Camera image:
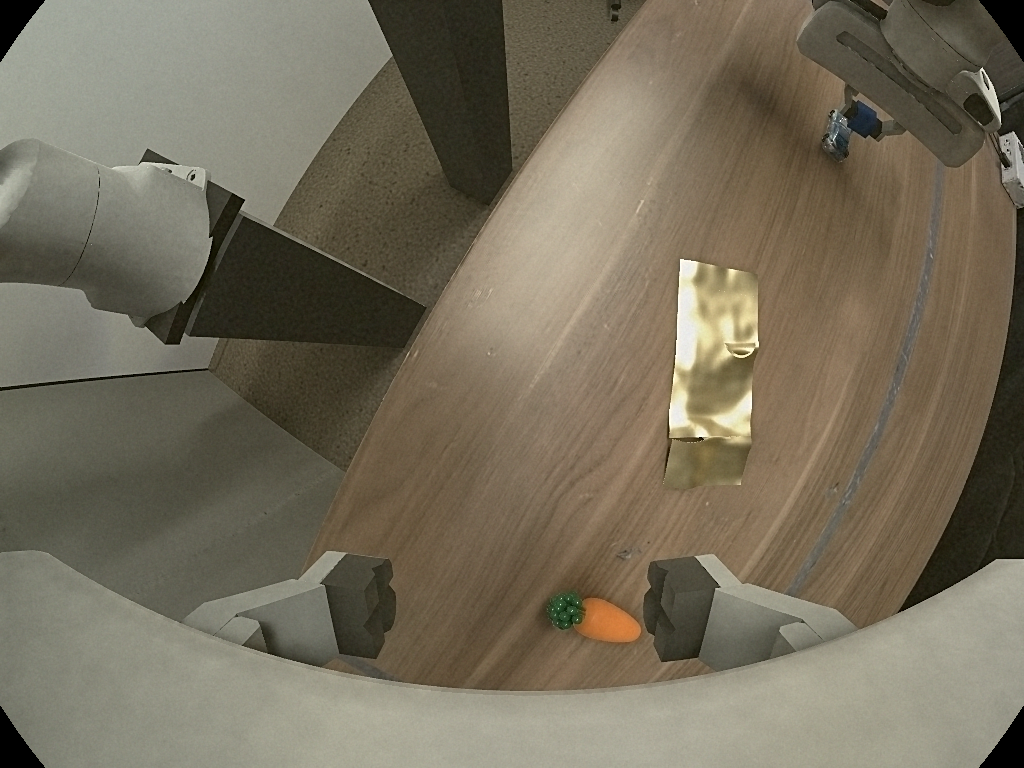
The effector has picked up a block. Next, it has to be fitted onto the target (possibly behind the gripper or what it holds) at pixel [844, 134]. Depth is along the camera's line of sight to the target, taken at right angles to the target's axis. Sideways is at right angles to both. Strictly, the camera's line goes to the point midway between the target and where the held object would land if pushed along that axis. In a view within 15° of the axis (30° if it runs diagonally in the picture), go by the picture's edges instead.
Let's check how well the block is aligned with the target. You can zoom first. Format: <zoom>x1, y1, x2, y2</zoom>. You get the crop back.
<zoom>790, 70, 890, 170</zoom>
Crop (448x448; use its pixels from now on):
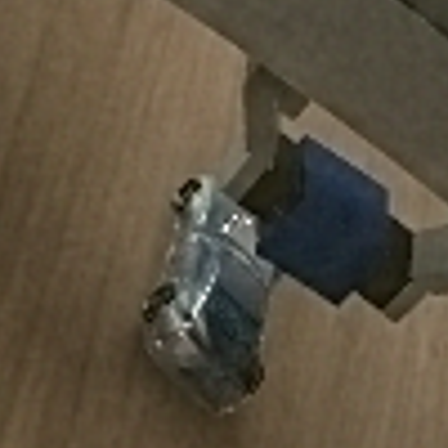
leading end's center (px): (297, 247)
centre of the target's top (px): (242, 289)
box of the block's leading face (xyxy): [254, 188, 339, 309]
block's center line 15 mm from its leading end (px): (327, 215)
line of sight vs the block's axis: 54°
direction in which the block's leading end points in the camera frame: [0.15, 0.04, 0.99]
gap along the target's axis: 25.9 mm
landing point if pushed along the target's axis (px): (236, 289)
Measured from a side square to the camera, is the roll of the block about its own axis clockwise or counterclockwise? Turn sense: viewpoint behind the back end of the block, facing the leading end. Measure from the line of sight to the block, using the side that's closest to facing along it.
counterclockwise
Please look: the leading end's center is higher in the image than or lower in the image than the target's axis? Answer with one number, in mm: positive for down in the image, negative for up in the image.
-0.9
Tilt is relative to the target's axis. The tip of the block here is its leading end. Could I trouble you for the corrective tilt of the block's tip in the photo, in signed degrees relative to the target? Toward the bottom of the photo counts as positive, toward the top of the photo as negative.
-9°
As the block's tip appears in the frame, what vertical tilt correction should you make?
Tip tilted up
